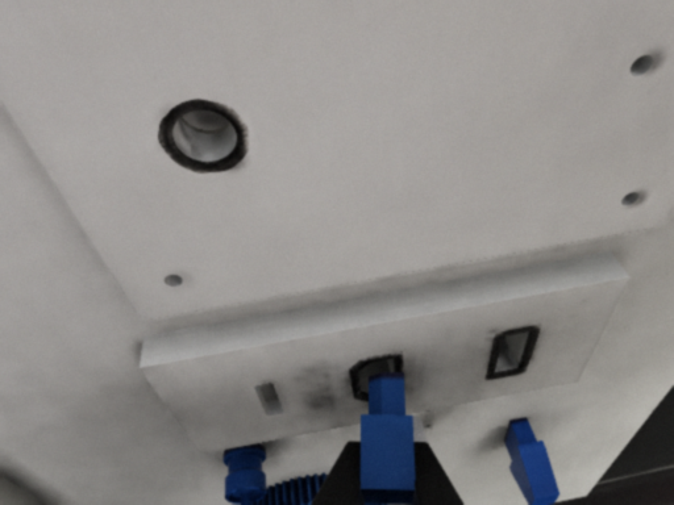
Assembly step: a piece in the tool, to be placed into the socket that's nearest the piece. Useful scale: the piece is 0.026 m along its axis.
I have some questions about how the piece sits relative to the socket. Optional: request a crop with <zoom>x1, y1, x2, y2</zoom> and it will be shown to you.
<zoom>260, 280, 480, 500</zoom>
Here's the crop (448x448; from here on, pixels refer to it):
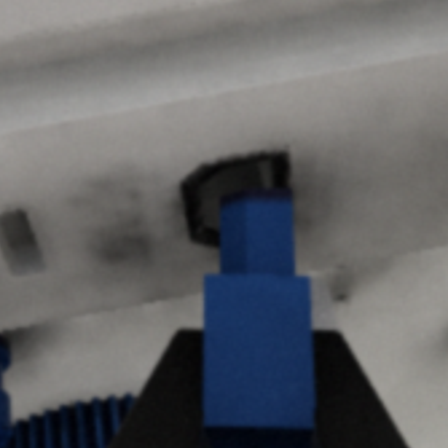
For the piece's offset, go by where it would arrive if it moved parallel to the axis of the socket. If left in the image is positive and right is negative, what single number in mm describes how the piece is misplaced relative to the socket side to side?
-1.8 mm
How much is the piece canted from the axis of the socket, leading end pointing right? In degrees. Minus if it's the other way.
13
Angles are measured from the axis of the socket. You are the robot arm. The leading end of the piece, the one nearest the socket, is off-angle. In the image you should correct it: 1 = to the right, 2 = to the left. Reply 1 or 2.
2
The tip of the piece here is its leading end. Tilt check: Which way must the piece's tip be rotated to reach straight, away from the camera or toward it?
The tip must be rotated 9° away from the camera.
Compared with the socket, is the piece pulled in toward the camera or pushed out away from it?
Pulled in
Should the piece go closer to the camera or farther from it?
Farther
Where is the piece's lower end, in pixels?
(256, 213)
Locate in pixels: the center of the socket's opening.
(239, 202)
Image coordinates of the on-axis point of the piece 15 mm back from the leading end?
(258, 336)
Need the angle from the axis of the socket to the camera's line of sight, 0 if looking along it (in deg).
61
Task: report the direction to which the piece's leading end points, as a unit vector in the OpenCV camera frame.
[0.04, -0.83, 0.56]
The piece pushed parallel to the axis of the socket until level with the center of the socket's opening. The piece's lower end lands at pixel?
(251, 191)
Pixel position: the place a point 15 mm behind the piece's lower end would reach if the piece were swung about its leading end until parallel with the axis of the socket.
(284, 327)
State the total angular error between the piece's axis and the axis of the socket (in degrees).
15
